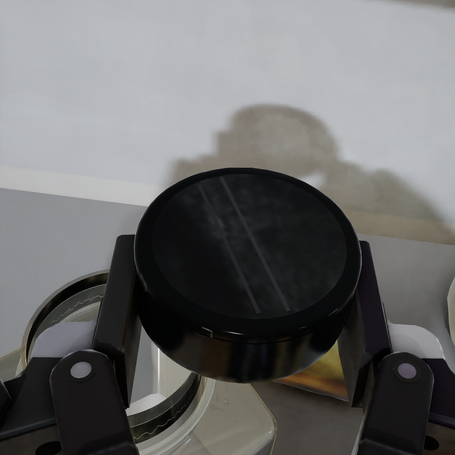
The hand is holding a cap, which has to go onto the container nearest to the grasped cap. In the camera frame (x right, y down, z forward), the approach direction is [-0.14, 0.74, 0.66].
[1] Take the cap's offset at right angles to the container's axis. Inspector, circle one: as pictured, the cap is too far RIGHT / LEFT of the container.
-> Right
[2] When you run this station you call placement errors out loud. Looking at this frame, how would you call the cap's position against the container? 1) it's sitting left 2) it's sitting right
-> 2
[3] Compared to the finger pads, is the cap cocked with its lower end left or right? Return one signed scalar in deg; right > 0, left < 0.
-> -2
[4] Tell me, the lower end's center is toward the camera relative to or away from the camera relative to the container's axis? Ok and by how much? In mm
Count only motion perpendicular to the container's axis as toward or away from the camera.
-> Away, 0.5 mm
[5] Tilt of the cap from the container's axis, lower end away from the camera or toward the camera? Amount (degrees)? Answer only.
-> Toward, 1 deg
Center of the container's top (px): (116, 338)
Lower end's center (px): (243, 289)
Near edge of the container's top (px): (106, 425)
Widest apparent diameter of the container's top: 189 px
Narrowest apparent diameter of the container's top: 153 px
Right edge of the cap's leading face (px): (346, 290)
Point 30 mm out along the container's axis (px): (111, 267)
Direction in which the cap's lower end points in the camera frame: [-0.15, 0.75, 0.64]
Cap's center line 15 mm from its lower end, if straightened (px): (249, 252)
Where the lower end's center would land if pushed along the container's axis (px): (237, 335)
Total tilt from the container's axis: 2 deg
